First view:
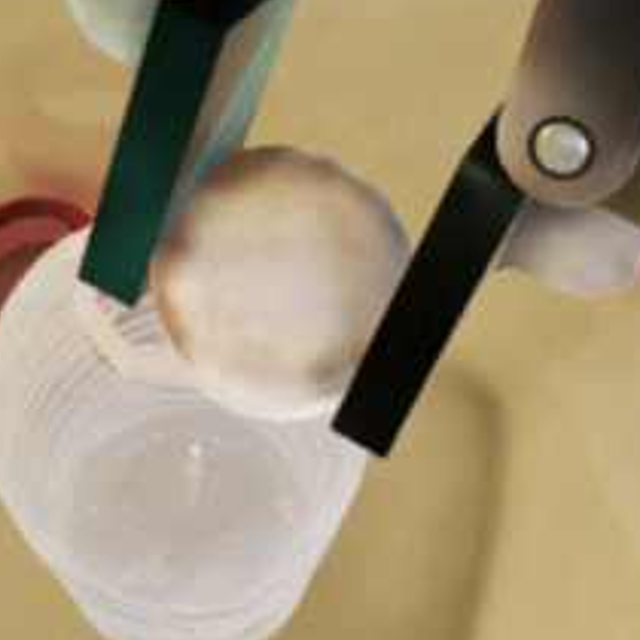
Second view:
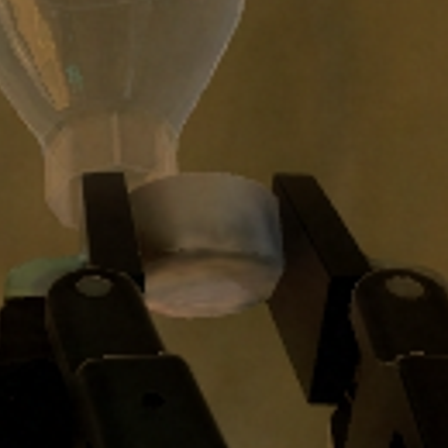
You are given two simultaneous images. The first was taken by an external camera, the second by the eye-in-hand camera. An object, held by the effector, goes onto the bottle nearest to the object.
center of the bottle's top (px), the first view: (170, 271)
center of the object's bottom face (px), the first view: (281, 301)
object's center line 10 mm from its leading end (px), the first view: (281, 274)
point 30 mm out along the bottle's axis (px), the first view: (163, 161)
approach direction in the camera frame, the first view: [-0.06, 0.40, 0.91]
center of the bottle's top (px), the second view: (112, 201)
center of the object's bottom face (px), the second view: (195, 211)
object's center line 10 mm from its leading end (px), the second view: (198, 264)
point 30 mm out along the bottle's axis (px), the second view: (121, 359)
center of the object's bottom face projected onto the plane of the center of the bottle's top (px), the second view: (193, 193)
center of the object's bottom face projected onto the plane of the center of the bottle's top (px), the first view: (279, 311)
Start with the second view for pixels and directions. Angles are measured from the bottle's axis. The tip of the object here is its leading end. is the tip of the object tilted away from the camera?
no
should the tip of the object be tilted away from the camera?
yes
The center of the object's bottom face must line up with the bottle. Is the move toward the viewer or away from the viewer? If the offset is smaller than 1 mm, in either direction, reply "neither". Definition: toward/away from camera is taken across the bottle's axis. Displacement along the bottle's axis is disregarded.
neither
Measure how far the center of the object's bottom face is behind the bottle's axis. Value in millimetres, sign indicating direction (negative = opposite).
0
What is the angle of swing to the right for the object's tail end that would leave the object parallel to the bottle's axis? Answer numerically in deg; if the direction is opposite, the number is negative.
1
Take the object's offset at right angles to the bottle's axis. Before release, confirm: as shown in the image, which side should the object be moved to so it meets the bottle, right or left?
Left
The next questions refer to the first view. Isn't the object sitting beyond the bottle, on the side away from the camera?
No
